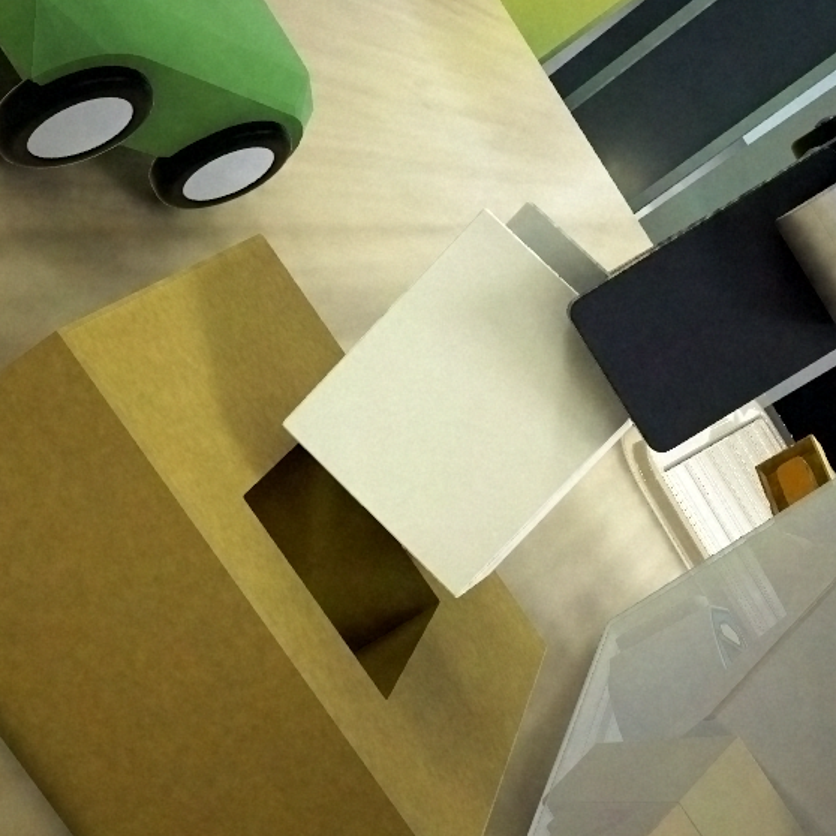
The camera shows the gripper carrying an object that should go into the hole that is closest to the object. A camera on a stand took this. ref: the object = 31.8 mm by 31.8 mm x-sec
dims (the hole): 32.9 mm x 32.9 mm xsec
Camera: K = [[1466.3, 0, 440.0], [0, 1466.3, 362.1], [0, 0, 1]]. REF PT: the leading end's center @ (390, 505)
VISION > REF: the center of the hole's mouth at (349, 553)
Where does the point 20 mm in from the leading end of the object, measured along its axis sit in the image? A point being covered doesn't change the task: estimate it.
(490, 400)
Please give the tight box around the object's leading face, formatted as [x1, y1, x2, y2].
[279, 424, 487, 599]
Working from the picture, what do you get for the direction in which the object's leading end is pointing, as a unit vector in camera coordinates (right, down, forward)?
[-0.68, 0.73, 0.07]
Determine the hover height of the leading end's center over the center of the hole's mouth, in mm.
9.7
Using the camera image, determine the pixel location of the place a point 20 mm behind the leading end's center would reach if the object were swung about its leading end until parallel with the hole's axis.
(508, 432)
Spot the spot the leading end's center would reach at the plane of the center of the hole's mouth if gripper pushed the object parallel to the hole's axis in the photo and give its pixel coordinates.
(336, 538)
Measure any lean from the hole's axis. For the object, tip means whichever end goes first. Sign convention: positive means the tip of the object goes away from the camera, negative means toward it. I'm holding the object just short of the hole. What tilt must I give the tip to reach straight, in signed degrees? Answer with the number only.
13
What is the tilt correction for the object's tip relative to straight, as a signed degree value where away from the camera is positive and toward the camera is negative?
+13°
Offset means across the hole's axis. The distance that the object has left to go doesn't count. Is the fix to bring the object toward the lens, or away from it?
Away from the lens, 1.2 mm.
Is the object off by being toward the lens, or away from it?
Toward the lens, 1.2 mm.
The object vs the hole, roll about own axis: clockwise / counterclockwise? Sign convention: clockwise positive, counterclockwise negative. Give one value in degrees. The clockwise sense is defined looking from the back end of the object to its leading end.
+11
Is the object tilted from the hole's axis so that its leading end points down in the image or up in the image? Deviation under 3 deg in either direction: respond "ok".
Down
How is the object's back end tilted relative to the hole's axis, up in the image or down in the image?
Up
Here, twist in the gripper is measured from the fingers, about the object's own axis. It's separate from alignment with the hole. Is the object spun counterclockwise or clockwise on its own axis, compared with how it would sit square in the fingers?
Clockwise
